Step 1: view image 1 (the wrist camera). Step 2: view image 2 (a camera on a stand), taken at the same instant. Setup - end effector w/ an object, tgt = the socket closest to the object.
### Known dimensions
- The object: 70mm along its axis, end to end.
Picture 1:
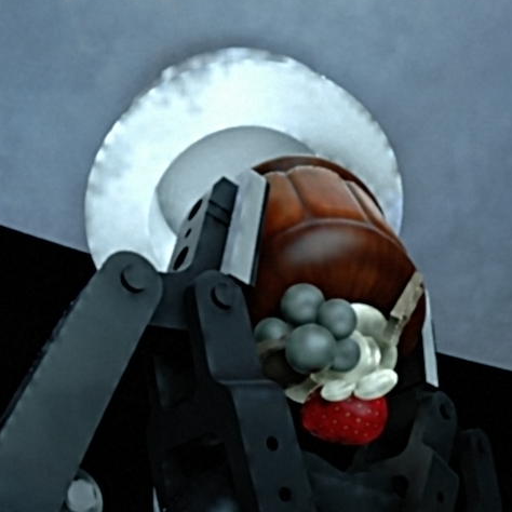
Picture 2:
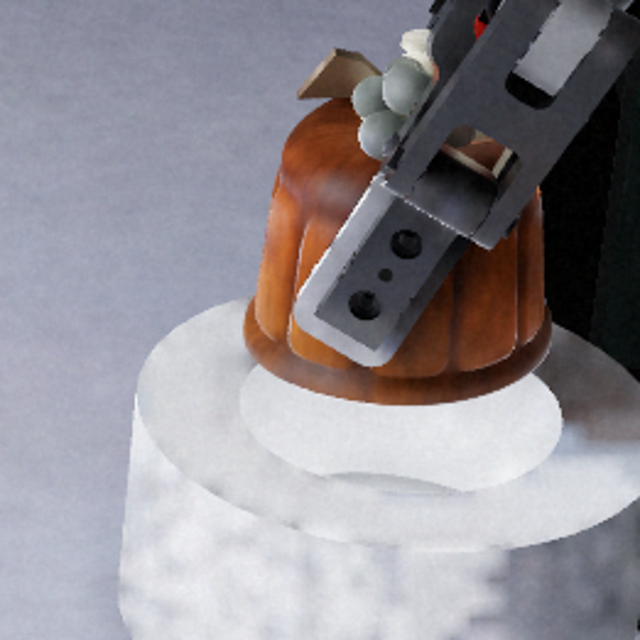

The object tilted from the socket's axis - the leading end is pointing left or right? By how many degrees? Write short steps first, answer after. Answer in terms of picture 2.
Leading end at (397, 338)
50 mm back along its center line: (407, 118)
If it were straight, that would be at (423, 122)
The difference has a component of 16.2 px left
At about 5.01 px/mm, that's 16.2 / 5.01 = 3.2 mm
Its tail end leans asin(3.2 / 50) = 4° that way, so its leading end points right
=> Right, 4°
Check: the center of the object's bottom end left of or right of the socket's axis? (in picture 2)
Left
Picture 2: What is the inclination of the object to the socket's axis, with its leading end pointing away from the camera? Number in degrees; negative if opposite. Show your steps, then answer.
Leading end at (397, 338)
50 mm back along its center line: (407, 118)
If it were straight, that would be at (423, 122)
The difference has a component of 2.5 px farther from the camera
At about 2.26 px/mm, that's 2.5 / 2.26 = 1.1 mm
Its tail end leans asin(1.1 / 50) = 1° that way, so its leading end points closer to the camera
=> -1
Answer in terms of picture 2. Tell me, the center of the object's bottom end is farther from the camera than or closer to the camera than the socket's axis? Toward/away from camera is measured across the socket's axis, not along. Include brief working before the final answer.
Picture 2: leading end at (397, 338), socket at (401, 410)
Picture 1: leading end at (293, 251), socket at (247, 225)
Let g be the gap along the axis, d the offset away from picture 2's camera, and s the offset to the right in picture 2
s ≈ -2.4 mm
In picture 2 it looks 14.5 mm out along the axis: 0.87 g + 0.5 d = 14.5
In picture 1 it looks 12.9 mm across the axis (right is positive): 0.74 d - 0.68 s = 12.9
Solving: g = 7.9 mm, d = 15.2 mm
=> Farther
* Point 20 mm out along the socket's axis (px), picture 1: (253, 253)
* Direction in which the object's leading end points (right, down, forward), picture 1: [-0.22, -0.41, 0.89]
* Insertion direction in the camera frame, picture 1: [-0.17, -0.45, 0.88]
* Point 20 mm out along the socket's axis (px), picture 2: (411, 324)
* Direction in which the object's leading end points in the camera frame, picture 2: [-0.04, 0.89, 0.46]
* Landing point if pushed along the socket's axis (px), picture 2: (393, 371)
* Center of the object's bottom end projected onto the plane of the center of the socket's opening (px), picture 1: (289, 240)
